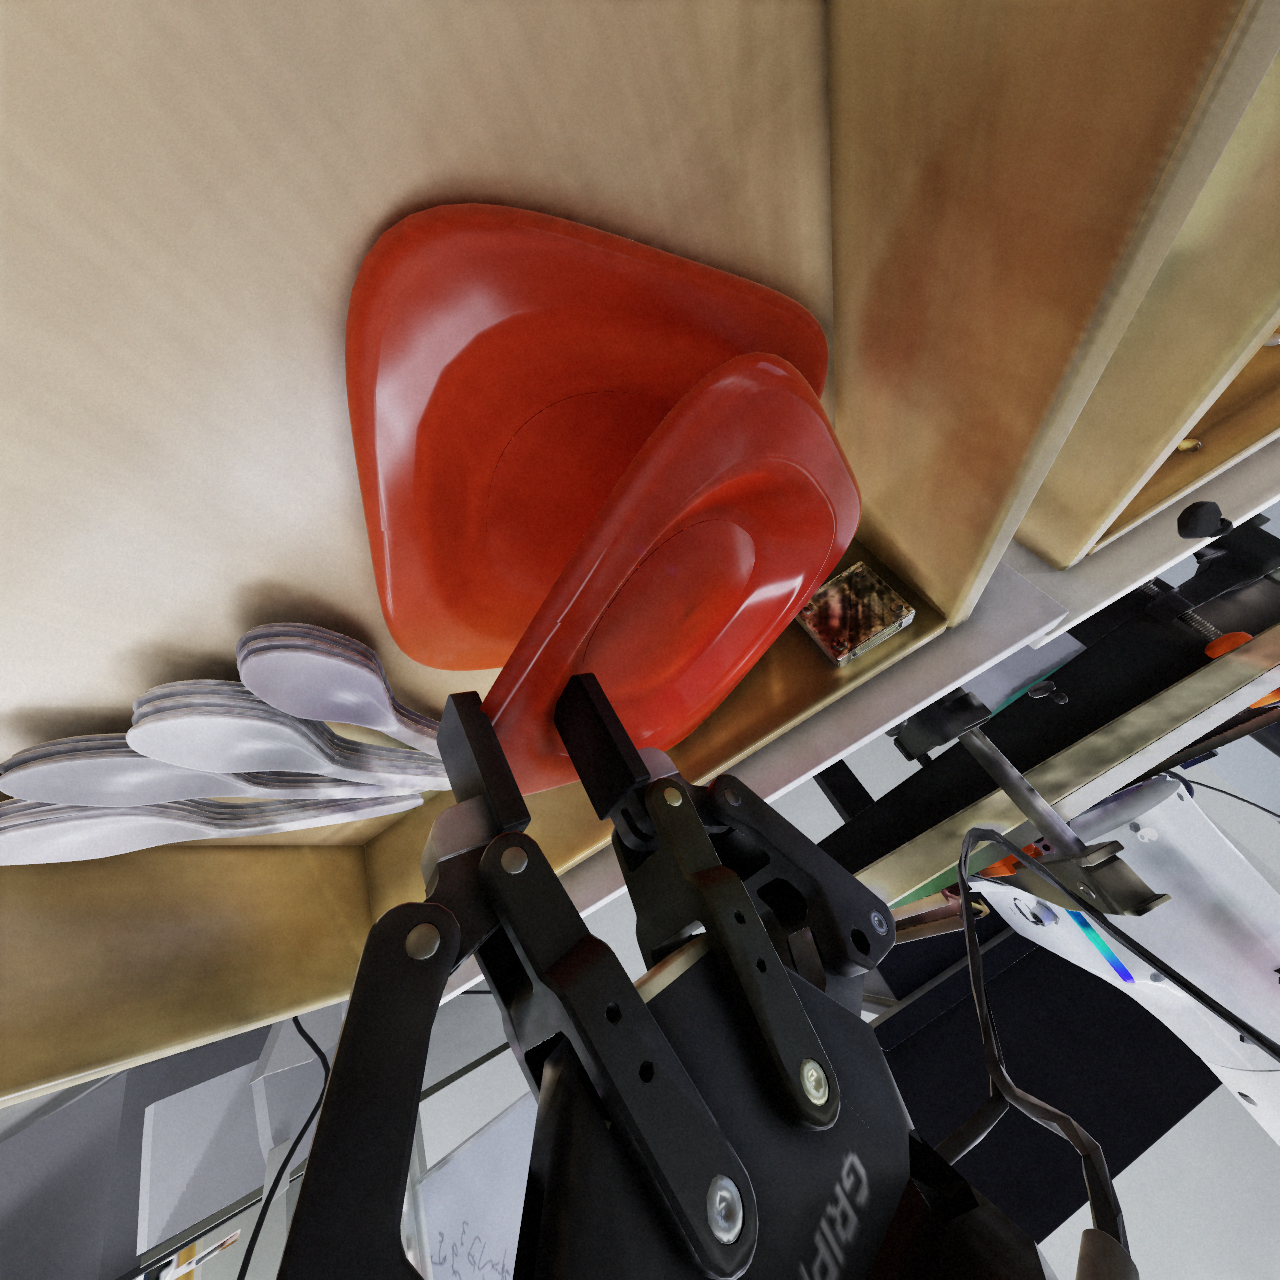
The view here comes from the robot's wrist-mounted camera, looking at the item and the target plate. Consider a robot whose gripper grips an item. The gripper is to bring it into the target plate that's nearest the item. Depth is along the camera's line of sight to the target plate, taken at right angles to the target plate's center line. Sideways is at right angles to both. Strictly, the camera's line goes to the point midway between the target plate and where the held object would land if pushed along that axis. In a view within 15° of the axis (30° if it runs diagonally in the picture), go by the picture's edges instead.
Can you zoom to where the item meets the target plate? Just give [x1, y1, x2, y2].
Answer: [270, 200, 960, 890]
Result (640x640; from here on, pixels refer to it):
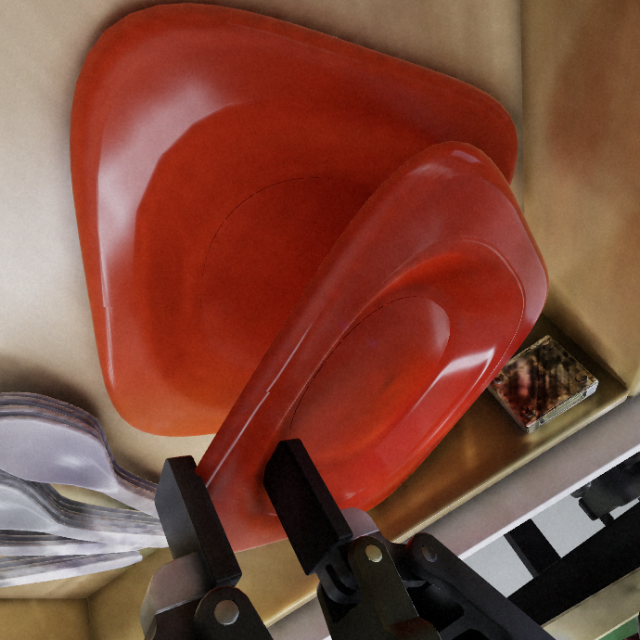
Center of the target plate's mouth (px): (316, 302)
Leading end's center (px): (374, 384)
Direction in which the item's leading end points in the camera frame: [-0.61, -0.64, 0.46]
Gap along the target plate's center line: 35 mm
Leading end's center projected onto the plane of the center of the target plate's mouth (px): (338, 330)

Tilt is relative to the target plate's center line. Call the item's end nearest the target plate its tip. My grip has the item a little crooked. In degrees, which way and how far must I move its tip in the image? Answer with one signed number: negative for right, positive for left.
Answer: -11°

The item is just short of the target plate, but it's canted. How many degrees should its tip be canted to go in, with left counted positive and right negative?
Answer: -11°

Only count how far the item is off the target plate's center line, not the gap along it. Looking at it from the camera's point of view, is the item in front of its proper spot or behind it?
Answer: behind

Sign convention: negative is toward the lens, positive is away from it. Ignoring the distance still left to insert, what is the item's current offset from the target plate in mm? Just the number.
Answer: 21

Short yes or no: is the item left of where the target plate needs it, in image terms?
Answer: No

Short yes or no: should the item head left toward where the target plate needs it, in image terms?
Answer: Yes
